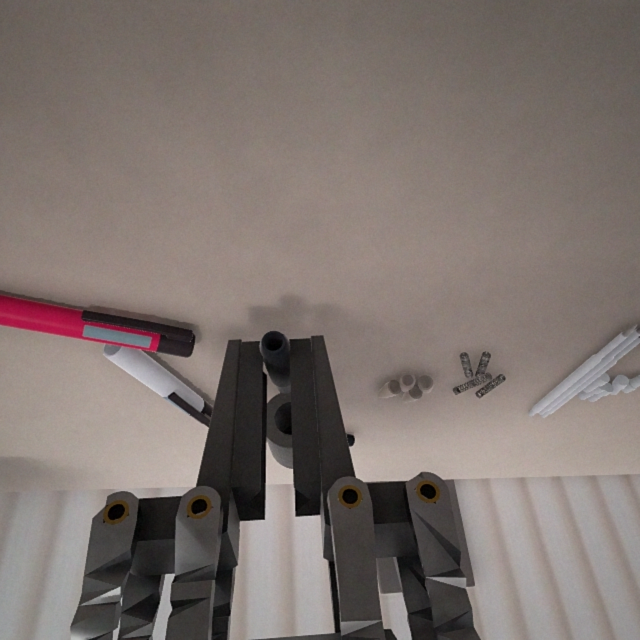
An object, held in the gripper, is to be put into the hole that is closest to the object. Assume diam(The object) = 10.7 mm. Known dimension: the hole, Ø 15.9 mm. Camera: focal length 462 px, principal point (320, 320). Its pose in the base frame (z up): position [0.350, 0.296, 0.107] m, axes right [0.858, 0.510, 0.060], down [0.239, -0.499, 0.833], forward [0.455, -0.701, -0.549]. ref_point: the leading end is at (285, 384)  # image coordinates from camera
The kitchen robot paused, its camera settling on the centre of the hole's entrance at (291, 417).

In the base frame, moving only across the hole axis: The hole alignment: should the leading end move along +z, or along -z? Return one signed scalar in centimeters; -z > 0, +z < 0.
-0.67
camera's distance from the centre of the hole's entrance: 21.9 cm
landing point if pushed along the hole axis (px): (289, 404)
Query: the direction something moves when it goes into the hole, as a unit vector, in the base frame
[0.54, -0.84, 0.00]
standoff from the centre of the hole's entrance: 2.17 cm
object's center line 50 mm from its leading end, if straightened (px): (272, 320)
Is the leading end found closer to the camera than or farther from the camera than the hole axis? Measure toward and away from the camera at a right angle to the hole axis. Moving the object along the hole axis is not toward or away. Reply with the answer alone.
farther
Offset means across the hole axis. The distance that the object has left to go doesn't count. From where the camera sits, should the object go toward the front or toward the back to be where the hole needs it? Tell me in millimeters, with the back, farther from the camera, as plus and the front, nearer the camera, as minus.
-6.7 mm
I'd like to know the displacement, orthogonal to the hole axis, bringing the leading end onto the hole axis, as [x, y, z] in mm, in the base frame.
[0.6, 0.4, 6.7]
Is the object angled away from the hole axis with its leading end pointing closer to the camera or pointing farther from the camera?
farther
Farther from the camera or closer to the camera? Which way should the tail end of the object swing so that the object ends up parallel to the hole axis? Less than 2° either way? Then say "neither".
farther
